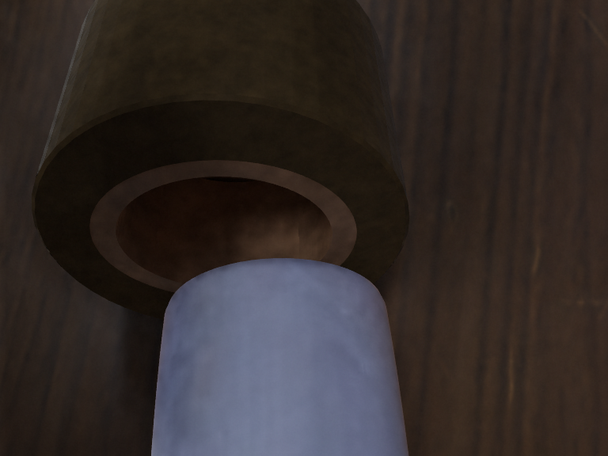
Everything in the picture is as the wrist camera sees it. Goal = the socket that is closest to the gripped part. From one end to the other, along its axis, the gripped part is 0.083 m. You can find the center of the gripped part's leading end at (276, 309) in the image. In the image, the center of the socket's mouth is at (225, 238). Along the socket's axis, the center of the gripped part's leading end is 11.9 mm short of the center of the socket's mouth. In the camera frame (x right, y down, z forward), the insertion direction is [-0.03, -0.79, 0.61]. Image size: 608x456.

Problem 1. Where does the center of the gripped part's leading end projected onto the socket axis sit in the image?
(222, 299)
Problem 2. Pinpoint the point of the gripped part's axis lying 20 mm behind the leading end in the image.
(279, 430)
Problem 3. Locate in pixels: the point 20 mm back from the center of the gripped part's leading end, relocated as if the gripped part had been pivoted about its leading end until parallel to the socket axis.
(276, 431)
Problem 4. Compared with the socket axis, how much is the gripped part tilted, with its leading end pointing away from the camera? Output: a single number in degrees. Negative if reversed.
1.2
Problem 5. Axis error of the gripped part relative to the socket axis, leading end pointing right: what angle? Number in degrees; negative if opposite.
-1.2
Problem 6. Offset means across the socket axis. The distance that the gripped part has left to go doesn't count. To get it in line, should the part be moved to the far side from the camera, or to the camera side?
To the camera side, 3 mm.
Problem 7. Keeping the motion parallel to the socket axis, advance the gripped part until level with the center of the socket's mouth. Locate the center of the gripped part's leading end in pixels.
(275, 249)
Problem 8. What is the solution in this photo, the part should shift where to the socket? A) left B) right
A
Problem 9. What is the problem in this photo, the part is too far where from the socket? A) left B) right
B
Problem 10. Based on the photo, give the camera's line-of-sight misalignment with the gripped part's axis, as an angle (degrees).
58.1 degrees
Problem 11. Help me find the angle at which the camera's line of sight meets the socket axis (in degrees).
53.2 degrees
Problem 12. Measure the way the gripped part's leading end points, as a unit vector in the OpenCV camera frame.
[-0.05, -0.78, 0.63]
